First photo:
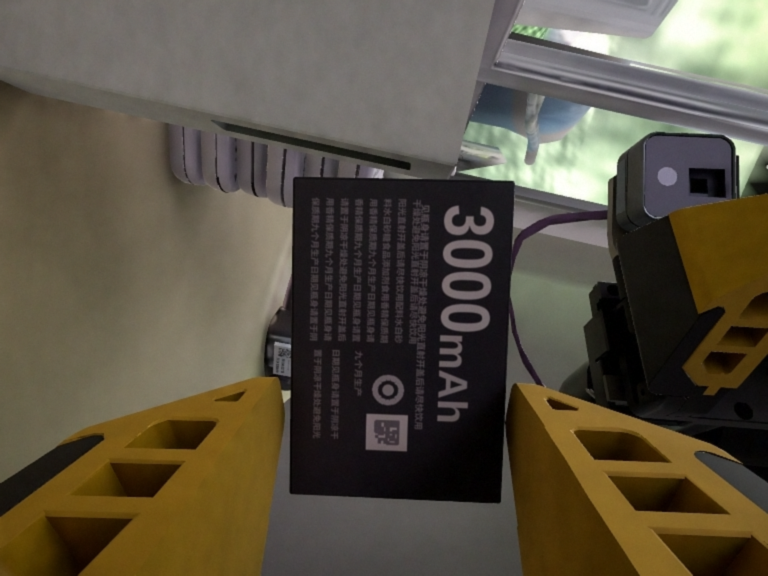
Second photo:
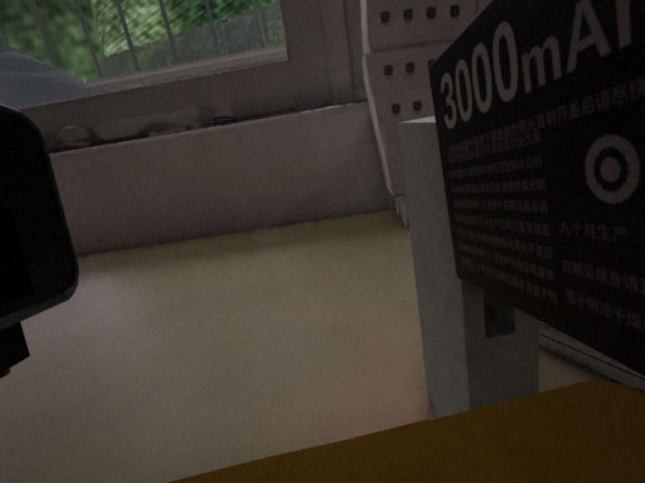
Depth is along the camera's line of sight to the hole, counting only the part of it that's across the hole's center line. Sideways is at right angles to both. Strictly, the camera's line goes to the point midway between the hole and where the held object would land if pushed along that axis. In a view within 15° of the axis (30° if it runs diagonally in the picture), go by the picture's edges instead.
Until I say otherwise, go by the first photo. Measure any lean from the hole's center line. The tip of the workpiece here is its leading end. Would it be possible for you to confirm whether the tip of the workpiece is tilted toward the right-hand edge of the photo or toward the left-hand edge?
It is tilted toward the left-hand edge.

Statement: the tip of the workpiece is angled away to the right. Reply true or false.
false

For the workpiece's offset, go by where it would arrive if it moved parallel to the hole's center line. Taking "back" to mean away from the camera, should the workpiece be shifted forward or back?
back

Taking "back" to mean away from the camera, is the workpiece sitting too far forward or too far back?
too far forward

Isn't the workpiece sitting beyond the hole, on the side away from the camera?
No

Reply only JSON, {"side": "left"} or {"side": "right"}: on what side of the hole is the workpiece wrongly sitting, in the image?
{"side": "right"}

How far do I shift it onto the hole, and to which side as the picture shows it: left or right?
22 mm to the left

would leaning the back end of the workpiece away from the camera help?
yes
